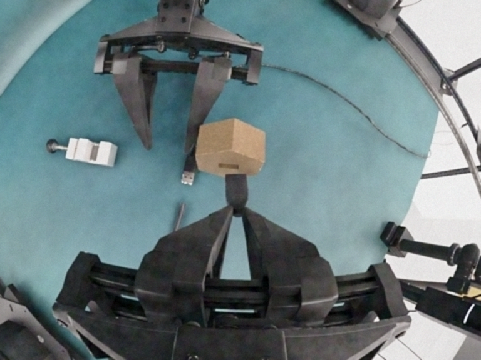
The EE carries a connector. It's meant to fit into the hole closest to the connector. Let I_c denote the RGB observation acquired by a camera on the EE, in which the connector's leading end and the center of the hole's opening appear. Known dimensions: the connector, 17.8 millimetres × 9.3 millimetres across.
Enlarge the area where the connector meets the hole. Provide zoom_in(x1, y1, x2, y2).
zoom_in(200, 150, 300, 250)
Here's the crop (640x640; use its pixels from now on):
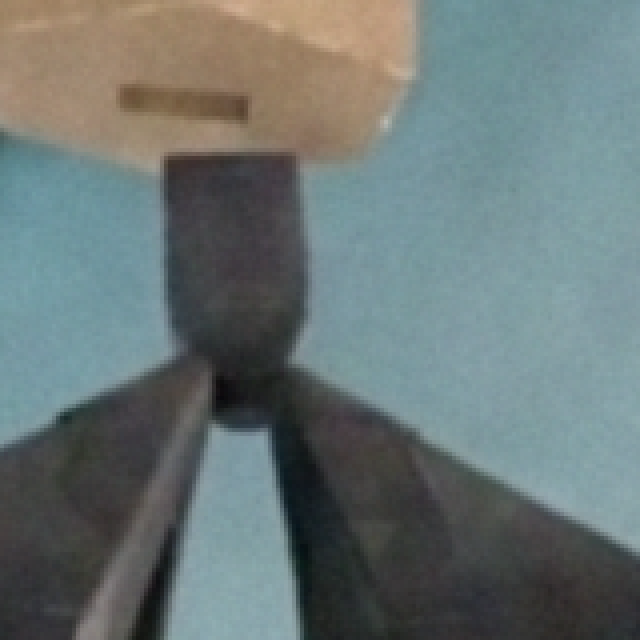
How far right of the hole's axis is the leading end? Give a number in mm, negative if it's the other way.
6
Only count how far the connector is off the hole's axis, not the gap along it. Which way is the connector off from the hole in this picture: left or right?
right
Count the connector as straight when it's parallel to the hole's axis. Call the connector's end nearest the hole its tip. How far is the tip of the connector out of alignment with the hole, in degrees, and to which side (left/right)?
6 degrees, left
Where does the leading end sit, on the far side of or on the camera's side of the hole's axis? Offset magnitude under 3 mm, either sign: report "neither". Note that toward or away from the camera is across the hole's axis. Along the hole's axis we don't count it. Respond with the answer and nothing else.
Camera's side
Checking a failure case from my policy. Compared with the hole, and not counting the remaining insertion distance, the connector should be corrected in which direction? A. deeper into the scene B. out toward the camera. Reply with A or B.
A
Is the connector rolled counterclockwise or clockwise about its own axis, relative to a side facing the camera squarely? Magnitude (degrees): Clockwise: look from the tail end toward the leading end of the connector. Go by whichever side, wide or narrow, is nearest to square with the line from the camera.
5° clockwise
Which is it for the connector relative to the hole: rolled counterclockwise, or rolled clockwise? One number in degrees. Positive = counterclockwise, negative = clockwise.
2
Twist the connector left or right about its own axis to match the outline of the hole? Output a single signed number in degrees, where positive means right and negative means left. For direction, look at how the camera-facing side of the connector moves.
2
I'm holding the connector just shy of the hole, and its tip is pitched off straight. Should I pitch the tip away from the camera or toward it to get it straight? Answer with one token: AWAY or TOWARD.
TOWARD
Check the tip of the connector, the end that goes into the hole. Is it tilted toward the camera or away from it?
Away from it
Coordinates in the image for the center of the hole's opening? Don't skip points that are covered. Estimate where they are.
(185,104)
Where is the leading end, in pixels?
(228,168)
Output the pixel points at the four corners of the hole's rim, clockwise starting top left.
(117,83), (259,97), (250,124), (115,111)
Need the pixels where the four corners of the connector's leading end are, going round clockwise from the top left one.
(161,149), (300,148), (292,187), (160,189)
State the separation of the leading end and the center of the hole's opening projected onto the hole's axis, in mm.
11
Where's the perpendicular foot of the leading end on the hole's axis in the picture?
(179,179)
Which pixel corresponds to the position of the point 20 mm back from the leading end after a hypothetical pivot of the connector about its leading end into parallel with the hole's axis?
(218,322)
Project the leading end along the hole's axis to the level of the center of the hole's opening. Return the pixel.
(234,92)
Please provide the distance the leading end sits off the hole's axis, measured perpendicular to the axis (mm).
8
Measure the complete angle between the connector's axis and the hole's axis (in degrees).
15
